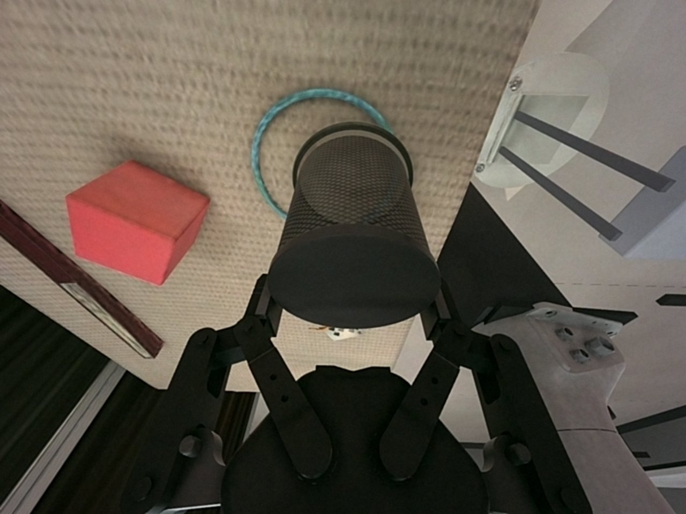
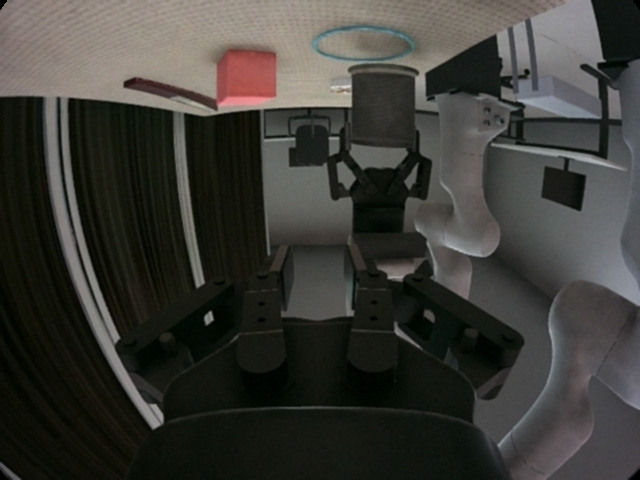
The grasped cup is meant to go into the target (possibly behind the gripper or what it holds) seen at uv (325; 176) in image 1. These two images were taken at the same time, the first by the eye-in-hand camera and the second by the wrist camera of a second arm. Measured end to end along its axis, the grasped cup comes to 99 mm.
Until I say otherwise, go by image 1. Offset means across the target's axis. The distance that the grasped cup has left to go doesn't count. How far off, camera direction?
11.5 mm too close to the camera.

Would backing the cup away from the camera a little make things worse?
No

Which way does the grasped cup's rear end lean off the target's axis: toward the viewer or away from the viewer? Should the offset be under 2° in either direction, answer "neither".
Away

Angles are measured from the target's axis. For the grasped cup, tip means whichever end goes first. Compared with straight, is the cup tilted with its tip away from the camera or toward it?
It's tilted with its tip toward the camera.

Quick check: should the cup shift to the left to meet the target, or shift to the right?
It should shift to the left.

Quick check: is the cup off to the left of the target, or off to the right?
It's off to the right.
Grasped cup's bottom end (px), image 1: (352, 183)
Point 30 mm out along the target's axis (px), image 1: (322, 192)
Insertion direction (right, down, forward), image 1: [0.03, -0.68, 0.73]
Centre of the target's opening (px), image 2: (363, 48)
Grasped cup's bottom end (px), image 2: (383, 69)
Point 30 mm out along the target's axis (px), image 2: (364, 68)
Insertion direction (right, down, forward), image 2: [-0.01, -0.94, -0.34]
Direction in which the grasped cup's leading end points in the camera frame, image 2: [-0.01, -0.89, -0.45]
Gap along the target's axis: 31.8 mm
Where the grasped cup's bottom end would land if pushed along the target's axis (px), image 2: (382, 47)
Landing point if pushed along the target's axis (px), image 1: (352, 166)

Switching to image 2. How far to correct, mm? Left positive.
24.6 mm

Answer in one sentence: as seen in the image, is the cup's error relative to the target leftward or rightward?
Its error is rightward.

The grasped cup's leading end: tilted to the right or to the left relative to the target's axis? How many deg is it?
Right, 1°
